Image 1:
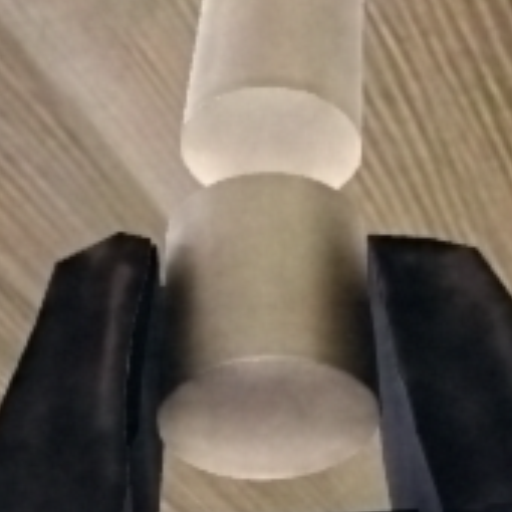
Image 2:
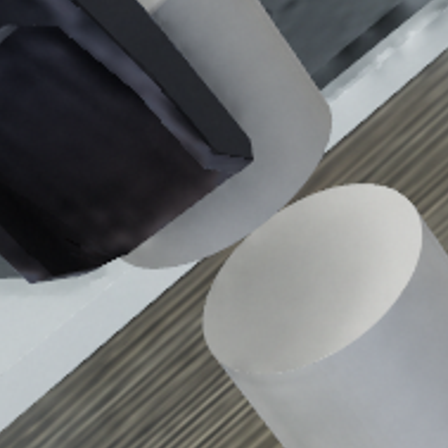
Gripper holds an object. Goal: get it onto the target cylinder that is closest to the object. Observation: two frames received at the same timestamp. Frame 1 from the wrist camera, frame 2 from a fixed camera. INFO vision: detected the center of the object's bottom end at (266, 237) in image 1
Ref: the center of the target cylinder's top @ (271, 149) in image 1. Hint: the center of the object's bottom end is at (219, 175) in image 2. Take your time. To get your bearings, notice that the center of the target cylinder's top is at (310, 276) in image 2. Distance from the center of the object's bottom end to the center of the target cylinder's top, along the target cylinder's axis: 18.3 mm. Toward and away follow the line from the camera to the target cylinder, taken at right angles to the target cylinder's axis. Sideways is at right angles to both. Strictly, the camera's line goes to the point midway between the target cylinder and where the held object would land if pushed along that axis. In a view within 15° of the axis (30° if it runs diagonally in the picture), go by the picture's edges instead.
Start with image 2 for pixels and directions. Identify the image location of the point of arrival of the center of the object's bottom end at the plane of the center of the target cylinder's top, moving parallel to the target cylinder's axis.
(296, 281)

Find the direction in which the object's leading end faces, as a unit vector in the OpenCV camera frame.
[0.53, 0.70, 0.49]

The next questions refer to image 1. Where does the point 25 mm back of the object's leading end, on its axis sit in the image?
(269, 395)

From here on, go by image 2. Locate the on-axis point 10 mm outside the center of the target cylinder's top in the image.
(268, 219)

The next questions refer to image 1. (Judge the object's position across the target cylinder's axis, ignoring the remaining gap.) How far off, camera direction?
1.8 mm too close to the camera.

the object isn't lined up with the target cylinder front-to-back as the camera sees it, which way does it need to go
back, away from the camera

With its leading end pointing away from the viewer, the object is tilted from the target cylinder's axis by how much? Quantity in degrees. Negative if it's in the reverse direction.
+1

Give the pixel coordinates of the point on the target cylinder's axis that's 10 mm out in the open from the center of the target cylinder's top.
(267, 200)

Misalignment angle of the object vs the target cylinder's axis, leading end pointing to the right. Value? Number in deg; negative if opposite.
-4

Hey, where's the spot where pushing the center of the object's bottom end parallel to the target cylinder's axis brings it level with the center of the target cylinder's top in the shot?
(273, 142)
